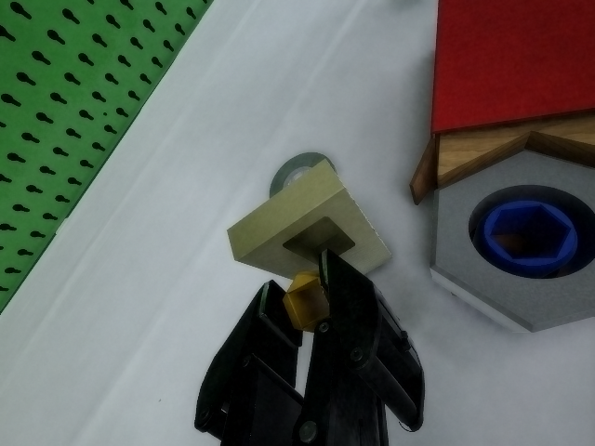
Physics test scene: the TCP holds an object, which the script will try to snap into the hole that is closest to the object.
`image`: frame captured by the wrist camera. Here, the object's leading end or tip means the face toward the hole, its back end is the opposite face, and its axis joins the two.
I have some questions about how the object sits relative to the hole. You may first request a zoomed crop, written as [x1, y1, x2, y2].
[200, 180, 400, 380]
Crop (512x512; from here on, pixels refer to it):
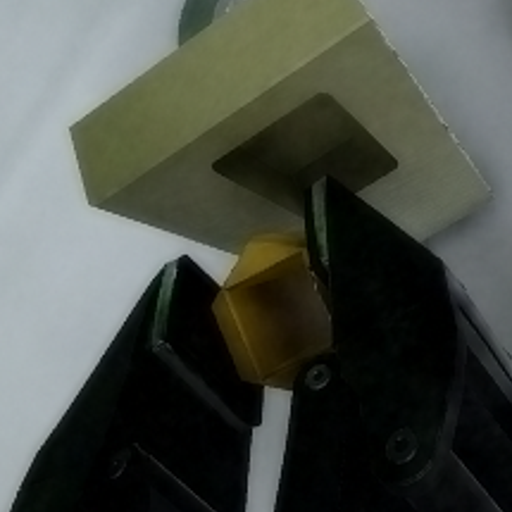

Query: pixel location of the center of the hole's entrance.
(315, 166)

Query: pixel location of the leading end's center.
(292, 231)

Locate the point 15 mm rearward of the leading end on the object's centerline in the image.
(323, 298)

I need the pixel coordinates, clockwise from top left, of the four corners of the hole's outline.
(206, 167), (324, 88), (402, 165), (309, 221)

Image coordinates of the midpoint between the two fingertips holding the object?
(284, 269)

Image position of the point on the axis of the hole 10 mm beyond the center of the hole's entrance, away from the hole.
(335, 204)

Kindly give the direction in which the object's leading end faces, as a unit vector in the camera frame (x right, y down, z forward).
[-0.41, -0.86, 0.31]

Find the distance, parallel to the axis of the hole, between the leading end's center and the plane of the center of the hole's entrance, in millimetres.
10 mm

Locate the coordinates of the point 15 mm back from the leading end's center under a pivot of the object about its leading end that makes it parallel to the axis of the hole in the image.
(321, 295)

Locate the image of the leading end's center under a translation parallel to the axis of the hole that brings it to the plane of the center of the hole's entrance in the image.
(274, 192)

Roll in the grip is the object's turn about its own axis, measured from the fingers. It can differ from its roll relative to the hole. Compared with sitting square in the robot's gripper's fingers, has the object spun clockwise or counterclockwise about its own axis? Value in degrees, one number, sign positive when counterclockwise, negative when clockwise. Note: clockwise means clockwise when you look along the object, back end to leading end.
0

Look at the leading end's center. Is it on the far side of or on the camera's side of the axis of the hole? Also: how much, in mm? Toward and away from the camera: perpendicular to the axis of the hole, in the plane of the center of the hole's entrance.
far side, 3 mm

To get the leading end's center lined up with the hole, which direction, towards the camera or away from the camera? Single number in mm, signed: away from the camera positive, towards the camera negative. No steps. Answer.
-3

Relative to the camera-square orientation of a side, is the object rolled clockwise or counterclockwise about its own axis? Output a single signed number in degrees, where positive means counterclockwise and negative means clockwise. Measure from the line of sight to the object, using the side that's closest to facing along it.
19

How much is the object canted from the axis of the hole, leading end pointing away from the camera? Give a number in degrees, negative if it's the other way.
-15

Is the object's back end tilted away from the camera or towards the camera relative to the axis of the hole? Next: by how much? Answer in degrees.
away, 15 degrees
